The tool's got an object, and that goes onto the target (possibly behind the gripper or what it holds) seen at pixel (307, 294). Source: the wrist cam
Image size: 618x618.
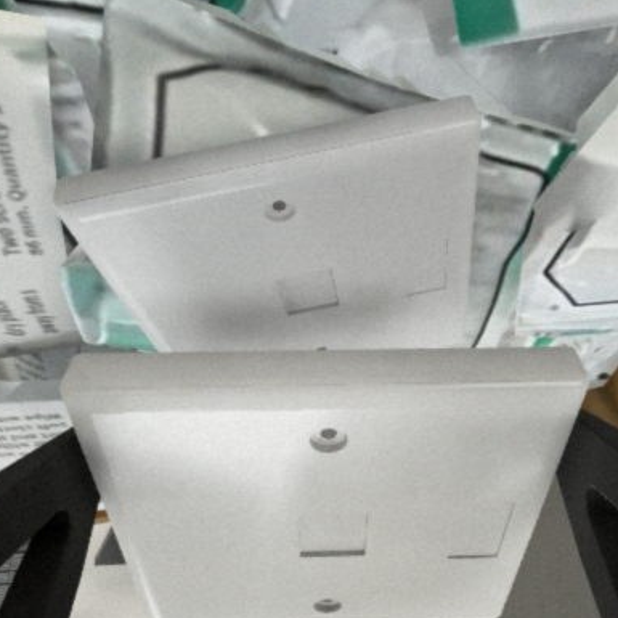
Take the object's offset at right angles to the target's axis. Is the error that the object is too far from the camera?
Yes
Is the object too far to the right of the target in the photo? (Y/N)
N
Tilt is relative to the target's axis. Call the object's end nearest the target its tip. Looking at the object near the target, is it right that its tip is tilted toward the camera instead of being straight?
No
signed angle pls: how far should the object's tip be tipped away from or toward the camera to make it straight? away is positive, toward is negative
-15°
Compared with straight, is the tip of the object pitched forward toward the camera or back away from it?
The tip is pitched back away from the camera.
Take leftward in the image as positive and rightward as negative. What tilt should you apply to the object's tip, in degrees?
6°
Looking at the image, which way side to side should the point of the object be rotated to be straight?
Left
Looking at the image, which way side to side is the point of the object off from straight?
Right
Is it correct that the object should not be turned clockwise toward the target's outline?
Yes
